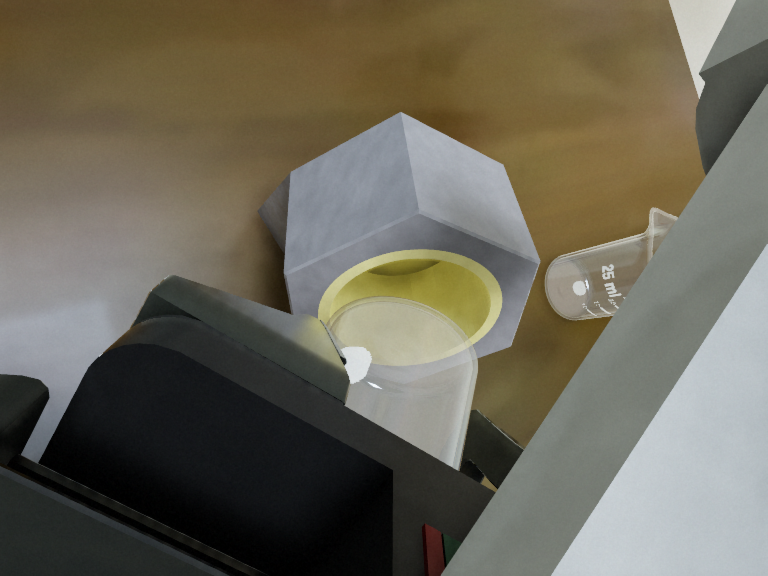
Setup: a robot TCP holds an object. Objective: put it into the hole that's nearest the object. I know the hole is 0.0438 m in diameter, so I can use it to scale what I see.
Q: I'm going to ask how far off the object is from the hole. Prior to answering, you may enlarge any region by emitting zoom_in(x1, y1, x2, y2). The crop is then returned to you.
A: zoom_in(240, 250, 540, 550)
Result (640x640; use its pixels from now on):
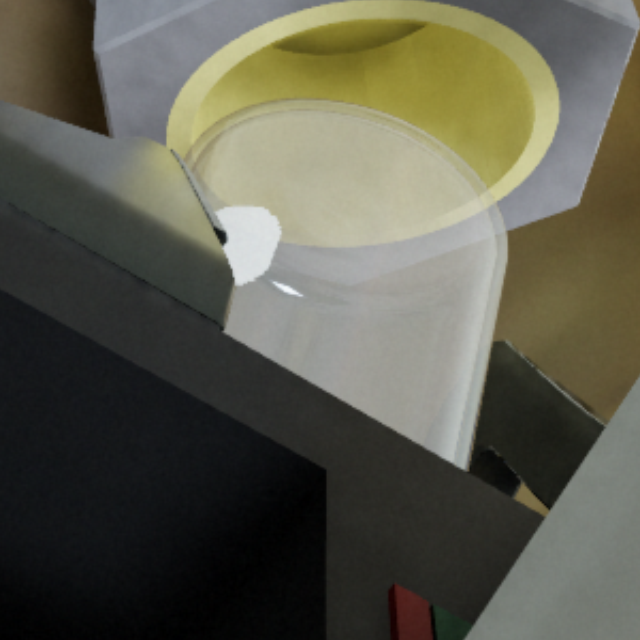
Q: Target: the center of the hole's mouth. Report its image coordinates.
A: (363, 139)
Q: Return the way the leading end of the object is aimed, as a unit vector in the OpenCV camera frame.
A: [0.27, -0.68, 0.68]
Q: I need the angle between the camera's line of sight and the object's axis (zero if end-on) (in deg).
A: 52 degrees
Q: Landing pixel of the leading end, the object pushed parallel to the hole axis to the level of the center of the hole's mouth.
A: (341, 154)
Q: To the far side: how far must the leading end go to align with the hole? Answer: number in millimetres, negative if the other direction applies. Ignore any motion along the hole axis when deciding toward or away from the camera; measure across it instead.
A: -3
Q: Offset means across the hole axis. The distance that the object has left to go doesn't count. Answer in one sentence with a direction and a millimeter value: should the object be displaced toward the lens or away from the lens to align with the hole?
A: It should be displaced 3 mm toward the lens.
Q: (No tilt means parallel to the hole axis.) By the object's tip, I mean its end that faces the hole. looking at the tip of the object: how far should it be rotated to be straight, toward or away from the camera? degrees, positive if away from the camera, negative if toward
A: -6°
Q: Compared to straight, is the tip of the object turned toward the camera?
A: No
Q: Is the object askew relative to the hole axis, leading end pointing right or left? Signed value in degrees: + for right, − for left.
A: 20
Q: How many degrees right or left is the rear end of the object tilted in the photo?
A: 20° left.
